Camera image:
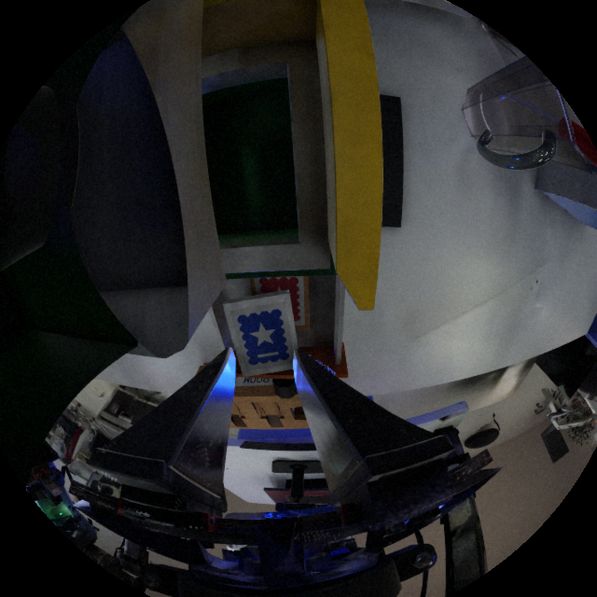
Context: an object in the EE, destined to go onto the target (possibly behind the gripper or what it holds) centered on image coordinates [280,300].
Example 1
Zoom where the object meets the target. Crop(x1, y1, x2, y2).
crop(200, 230, 400, 430)
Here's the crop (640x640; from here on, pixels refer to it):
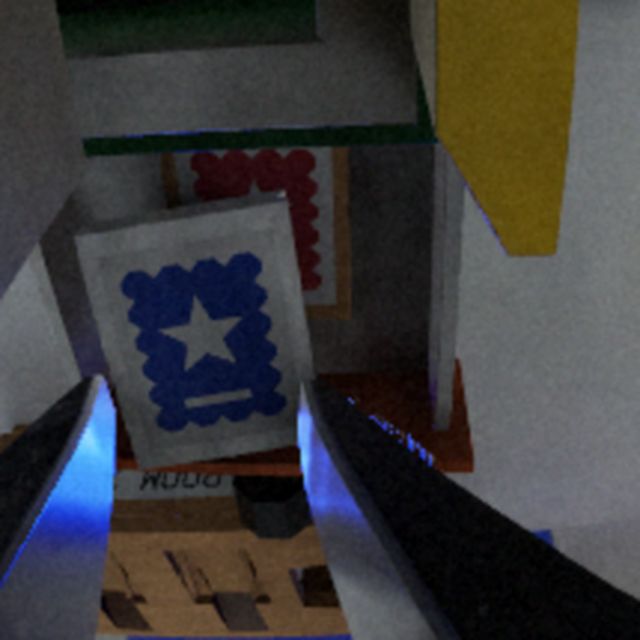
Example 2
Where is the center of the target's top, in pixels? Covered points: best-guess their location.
(259, 224)
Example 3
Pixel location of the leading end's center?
(206, 330)
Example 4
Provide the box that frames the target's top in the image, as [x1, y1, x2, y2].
[155, 110, 351, 321]
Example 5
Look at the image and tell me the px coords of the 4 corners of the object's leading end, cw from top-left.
(80, 224), (284, 188), (320, 420), (141, 450)
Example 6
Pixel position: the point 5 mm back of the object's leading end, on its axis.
(206, 344)
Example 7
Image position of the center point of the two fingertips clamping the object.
(222, 392)
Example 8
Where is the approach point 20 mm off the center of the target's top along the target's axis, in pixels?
(243, 294)
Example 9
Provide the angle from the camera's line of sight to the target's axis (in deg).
32°
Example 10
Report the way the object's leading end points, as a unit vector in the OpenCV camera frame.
[-0.13, -0.30, 0.95]
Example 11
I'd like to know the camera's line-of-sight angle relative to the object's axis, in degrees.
26°
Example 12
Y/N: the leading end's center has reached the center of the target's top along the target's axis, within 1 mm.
no
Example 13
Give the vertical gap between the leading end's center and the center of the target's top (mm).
18.0 mm
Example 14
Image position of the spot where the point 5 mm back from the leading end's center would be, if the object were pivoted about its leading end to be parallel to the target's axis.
(200, 350)
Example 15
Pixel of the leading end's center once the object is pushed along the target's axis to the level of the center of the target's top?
(223, 266)
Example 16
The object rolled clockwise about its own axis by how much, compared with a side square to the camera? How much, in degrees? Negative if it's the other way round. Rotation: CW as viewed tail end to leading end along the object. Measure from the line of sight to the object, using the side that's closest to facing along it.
-12
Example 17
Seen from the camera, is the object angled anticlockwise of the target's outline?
Yes
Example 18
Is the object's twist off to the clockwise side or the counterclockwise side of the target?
counterclockwise
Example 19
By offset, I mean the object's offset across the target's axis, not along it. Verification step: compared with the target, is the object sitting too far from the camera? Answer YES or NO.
YES
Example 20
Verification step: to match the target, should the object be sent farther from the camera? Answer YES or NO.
NO
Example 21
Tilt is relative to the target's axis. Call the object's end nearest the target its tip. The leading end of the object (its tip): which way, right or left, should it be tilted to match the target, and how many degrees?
Right, 7°
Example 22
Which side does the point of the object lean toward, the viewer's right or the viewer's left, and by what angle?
The viewer's left, 7°
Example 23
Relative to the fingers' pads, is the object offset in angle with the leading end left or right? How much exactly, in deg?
0°
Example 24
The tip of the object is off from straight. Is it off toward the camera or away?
away
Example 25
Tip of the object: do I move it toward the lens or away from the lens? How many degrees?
Toward the lens, 16°
